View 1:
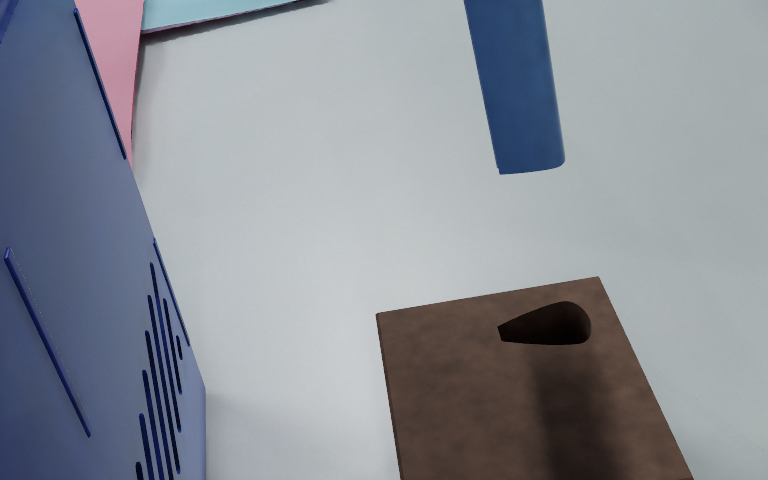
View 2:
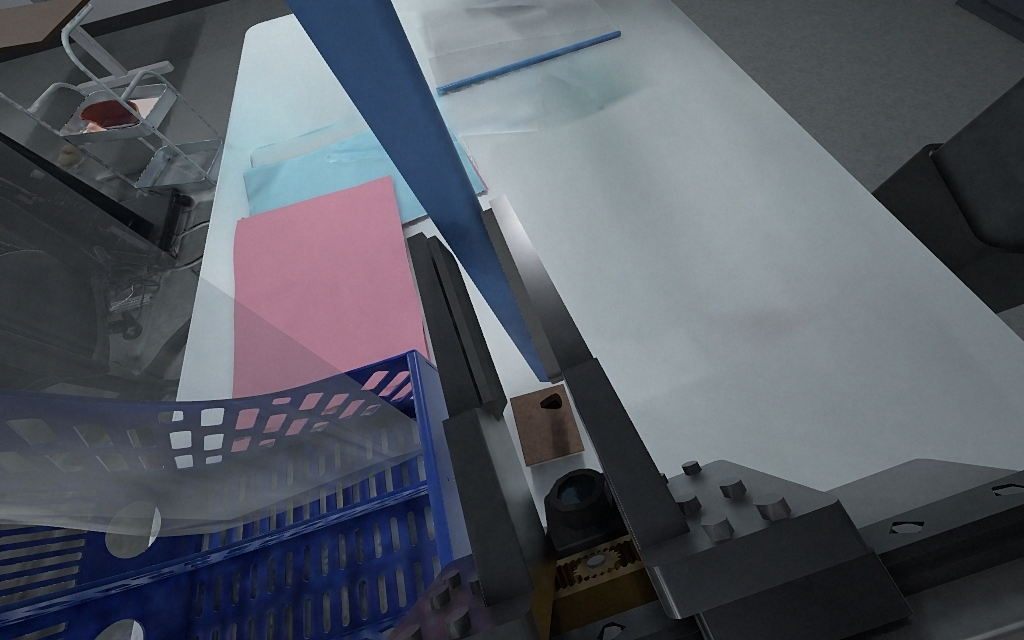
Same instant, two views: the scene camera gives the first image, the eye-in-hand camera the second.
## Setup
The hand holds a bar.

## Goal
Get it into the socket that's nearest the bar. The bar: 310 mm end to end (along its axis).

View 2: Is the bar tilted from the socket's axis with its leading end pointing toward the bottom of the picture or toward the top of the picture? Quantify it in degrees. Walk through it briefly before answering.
Leading end at (547, 377)
50 mm back along its center line: (537, 359)
If it were straight, that would be at (546, 357)
The difference has a component of 1.7 px toward the bottom of the picture
At about 1.55 px/mm, that's 1.7 / 1.55 = 1.1 mm
Its rear end leans asin(1.1 / 50) = 1° that way, so its leading end points toward the top of the picture
Answer: 1° up
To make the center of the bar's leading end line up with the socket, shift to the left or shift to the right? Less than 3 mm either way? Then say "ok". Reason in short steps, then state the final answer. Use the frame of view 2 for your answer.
Leading end at (547, 377), socket at (551, 402)
Gap along the axis ≈ 29.8 mm
Pushed straight in, it lands at (548, 387)
Its miss has a component of 2.1 px to the left
Scale that way ≈ 1.21 px/mm
Offset = 2.1 / 1.21 = 1.7 mm
Answer: ok
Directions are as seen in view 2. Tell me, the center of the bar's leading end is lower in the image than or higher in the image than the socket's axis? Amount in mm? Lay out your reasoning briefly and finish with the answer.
Leading end at (547, 377), socket at (551, 402)
Gap along the axis ≈ 29.8 mm
Pushed straight in, it lands at (548, 387)
Its miss has a component of 15.5 px toward the top of the picture
Scale that way ≈ 1.21 px/mm
Offset = 15.5 / 1.21 = 12.8 mm
Answer: 12.8 mm higher
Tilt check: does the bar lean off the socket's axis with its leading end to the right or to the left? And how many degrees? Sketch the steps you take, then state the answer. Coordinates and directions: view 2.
Leading end at (547, 377)
50 mm back along its center line: (537, 359)
If it were straight, that would be at (546, 357)
The difference has a component of 8.9 px to the left
At about 1.62 px/mm, that's 8.9 / 1.62 = 5.5 mm
Its rear end leans asin(5.5 / 50) = 6° that way, so its leading end points to the right
Answer: 6° right
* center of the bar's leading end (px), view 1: (531, 162)
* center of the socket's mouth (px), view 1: (544, 326)
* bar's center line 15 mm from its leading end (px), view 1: (519, 93)
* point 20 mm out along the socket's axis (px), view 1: (541, 245)
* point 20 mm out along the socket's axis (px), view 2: (550, 397)
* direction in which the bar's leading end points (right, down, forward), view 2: [0.22, 0.39, 0.89]
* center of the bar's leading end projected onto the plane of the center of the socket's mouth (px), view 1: (536, 284)
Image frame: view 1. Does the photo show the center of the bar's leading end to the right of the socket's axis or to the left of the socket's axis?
left
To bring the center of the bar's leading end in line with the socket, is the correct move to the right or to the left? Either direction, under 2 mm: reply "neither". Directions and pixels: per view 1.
neither
